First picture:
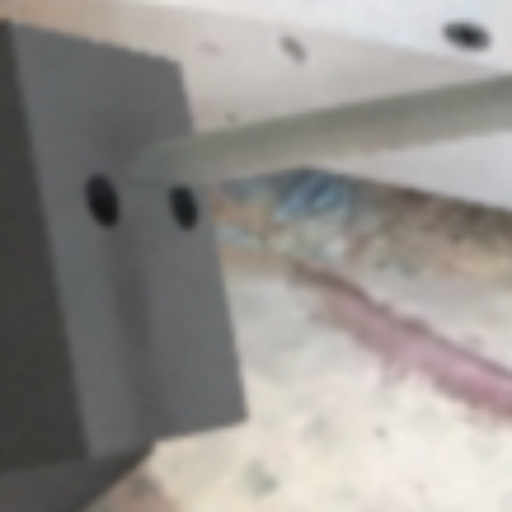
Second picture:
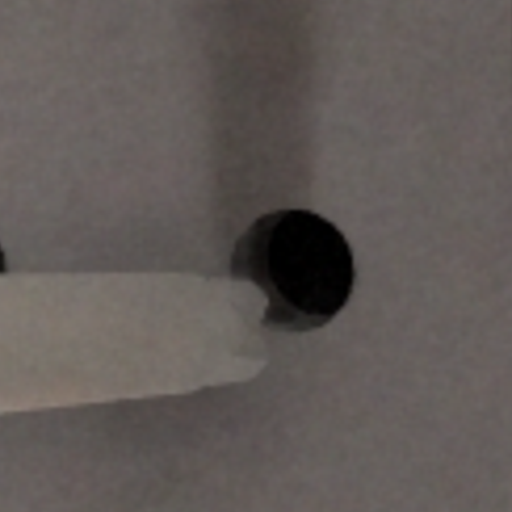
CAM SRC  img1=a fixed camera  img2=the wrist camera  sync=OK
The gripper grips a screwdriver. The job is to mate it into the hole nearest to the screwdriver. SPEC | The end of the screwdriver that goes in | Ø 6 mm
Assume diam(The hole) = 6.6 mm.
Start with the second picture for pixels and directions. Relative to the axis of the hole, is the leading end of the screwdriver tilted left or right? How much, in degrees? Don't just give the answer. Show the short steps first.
Leading end at (242, 328)
30 mm back along its center line: (45, 340)
If it were straight, that would be at (112, 388)
The difference has a component of 68.8 px left
At about 22.03 px/mm, that's 68.8 / 22.03 = 3.1 mm
Its tail end leans asin(3.1 / 30) = 6° that way, so its leading end points right
Final answer: Right, 6°

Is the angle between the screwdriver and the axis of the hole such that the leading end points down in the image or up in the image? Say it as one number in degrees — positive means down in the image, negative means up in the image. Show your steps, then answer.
Leading end at (242, 328)
30 mm back along its center line: (45, 340)
If it were straight, that would be at (112, 388)
The difference has a component of 44.7 px up in the image
At about 22.3 px/mm, that's 44.7 / 22.3 = 2.0 mm
Its tail end leans asin(2.0 / 30) = 4° that way, so its leading end points down in the image
Final answer: 4

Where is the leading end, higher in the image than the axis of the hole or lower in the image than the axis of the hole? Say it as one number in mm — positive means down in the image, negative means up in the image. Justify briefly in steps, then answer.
Leading end at (242, 328), hole at (291, 271)
Gap along the axis ≈ 2.6 mm
Pushed straight in, it lands at (252, 324)
Its miss has a component of 54.4 px down in the image
Scale that way ≈ 18.88 px/mm
Offset = 54.4 / 18.88 = 2.9 mm
Final answer: 2.9
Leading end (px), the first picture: (126, 173)
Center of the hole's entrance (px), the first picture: (102, 200)
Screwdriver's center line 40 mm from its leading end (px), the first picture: (452, 112)
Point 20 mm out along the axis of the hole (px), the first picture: (247, 157)
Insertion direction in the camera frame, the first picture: [-0.77, 0.14, 0.62]
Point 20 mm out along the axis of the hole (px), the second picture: (215, 301)
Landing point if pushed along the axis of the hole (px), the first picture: (108, 179)
